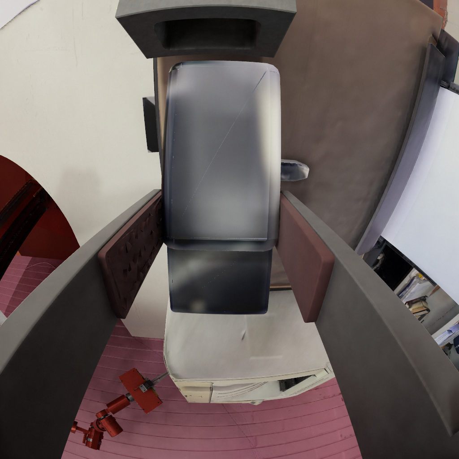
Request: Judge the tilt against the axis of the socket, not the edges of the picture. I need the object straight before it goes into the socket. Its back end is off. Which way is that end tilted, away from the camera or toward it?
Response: Toward the camera.
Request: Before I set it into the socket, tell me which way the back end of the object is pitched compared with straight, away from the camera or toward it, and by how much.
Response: Toward the camera by 6°
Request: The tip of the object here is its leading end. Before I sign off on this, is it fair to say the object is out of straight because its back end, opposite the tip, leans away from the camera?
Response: No
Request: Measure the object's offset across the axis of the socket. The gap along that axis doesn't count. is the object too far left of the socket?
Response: no
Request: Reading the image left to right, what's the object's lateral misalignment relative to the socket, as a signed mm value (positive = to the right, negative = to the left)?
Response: +8.1 mm
